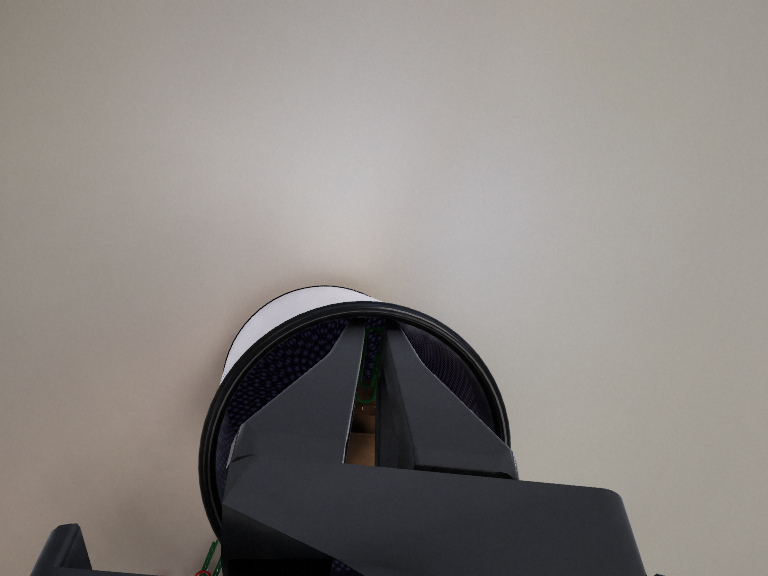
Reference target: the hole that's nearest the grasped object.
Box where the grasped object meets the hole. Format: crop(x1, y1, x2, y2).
crop(280, 300, 420, 440)
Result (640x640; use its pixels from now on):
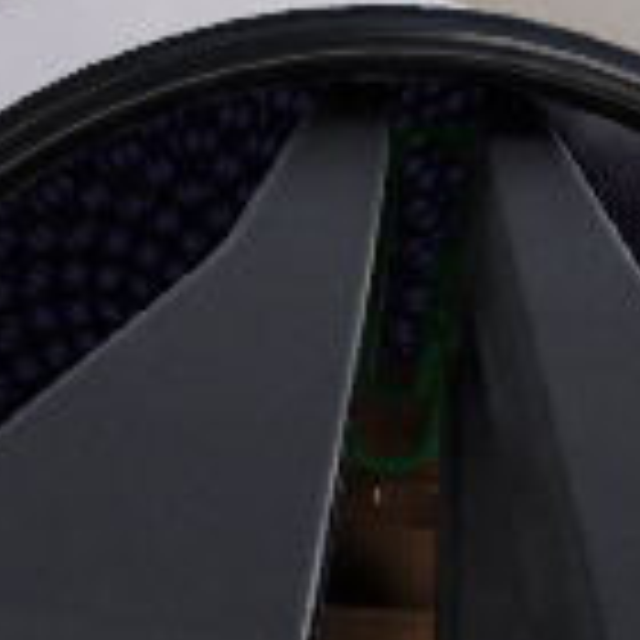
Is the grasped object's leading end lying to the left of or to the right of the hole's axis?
left
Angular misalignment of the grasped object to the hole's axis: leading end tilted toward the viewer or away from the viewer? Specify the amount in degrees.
away, 1°
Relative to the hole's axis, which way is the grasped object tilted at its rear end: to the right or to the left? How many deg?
right, 1°
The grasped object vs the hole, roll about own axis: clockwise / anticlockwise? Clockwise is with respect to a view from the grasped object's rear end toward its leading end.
clockwise
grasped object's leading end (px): (381, 472)
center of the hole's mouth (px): (457, 509)
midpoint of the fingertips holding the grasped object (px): (423, 145)
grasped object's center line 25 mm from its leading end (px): (423, 151)
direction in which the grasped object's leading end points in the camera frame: [-0.12, 0.91, 0.40]
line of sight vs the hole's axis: 56°
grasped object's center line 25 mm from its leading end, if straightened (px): (415, 148)
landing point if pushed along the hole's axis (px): (378, 501)
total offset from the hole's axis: 0.54 cm
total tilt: 1°
